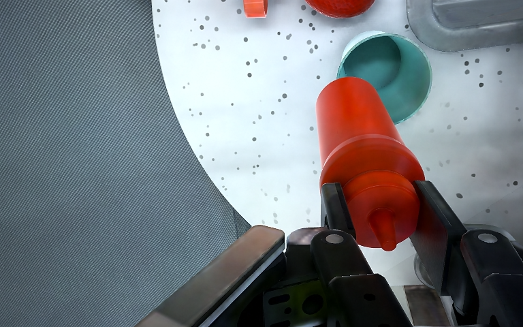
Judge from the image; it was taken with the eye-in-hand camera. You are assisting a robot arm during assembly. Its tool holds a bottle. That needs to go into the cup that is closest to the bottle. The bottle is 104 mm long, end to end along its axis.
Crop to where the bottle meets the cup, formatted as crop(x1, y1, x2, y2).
crop(213, 0, 523, 310)
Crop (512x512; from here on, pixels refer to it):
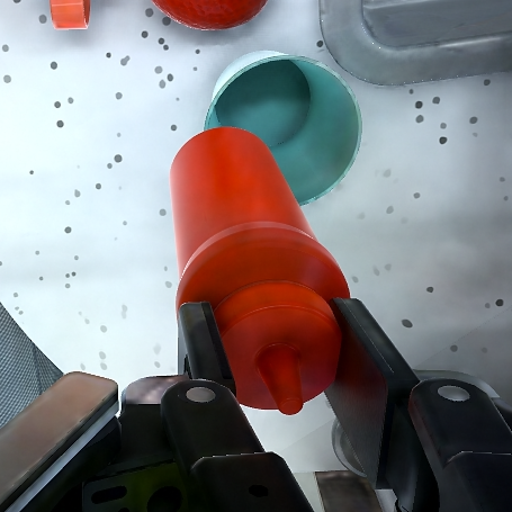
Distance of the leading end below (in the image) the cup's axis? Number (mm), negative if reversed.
9
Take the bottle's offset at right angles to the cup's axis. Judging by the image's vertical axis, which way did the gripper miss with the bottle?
Down
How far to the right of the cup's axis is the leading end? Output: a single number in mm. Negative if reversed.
-19
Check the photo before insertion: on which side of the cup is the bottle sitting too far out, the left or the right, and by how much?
The left, 19 mm
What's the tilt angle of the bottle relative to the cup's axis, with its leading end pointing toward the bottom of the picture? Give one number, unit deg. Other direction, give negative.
-10
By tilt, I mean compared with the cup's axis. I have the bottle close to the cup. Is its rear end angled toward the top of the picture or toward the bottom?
Bottom
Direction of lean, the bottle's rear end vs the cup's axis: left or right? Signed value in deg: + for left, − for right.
-5
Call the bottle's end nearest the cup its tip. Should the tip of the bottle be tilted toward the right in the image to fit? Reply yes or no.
yes
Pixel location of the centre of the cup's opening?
(281, 135)
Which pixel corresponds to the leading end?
(221, 174)
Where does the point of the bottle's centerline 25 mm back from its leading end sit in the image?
(232, 212)
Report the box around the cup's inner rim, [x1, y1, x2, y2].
[207, 60, 357, 205]
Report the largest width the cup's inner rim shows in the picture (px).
154 px
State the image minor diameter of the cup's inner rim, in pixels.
142 px
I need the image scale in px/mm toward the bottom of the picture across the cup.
3.2
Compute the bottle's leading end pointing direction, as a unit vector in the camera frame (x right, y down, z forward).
[0.03, -0.52, 0.86]
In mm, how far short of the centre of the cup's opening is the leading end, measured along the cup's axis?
Can't tell exactly when looking along the axis: about 11 to 38 mm. A look from the side would help.
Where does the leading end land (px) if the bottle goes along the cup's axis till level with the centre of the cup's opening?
(218, 161)
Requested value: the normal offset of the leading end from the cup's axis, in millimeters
21 mm
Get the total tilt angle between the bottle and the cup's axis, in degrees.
11 deg
